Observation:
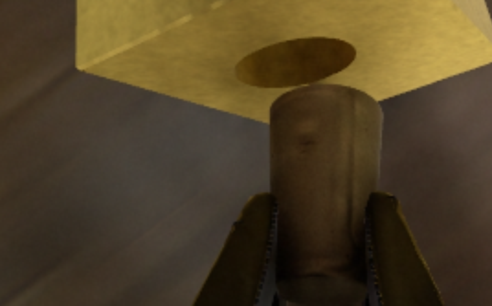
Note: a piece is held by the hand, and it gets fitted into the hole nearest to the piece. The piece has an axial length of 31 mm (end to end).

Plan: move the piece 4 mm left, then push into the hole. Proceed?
No. Tilt the piece's rear end 10.7° right and 15.5° farther from the camera, pivoting on its leading end. Then make that move, and slide it straight in.
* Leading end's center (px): [326, 114]
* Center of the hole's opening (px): [295, 64]
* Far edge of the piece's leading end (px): [327, 143]
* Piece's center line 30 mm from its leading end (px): [322, 286]
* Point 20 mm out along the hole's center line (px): [313, 168]
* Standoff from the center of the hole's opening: 11 mm
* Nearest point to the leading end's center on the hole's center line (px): [305, 118]
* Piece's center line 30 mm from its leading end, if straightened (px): [359, 291]
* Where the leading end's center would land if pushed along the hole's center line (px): [316, 61]
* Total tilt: 18.8°
